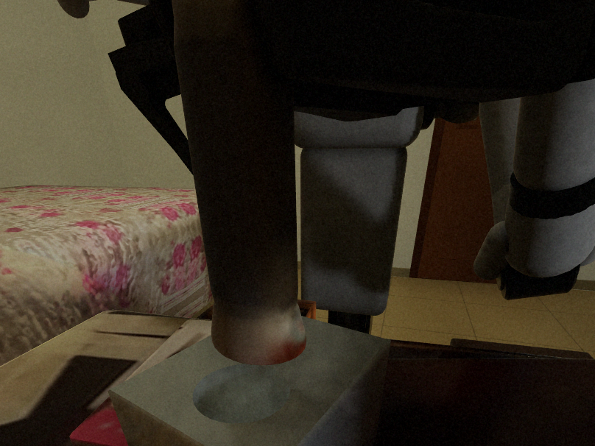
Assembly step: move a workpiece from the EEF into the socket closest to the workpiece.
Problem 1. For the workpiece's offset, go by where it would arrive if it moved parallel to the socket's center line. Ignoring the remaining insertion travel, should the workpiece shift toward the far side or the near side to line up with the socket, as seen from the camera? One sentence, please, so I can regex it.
It should shift toward the far side.

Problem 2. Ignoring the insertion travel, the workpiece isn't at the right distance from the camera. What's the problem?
It's too close to the camera.

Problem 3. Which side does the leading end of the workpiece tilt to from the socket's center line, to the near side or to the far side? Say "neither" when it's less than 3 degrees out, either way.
neither

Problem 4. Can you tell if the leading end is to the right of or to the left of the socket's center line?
right

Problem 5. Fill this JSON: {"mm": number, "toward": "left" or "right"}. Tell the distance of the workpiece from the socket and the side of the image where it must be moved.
{"mm": 5.4, "toward": "left"}

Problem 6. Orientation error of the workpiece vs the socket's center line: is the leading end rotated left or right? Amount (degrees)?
0 degrees

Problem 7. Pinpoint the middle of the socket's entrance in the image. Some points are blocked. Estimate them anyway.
[241, 390]

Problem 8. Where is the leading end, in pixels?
[261, 342]

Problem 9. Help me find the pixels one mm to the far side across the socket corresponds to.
2.5

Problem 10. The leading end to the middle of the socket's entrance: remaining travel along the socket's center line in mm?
13.9 mm

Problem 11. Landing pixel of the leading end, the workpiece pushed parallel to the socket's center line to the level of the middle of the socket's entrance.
[264, 392]
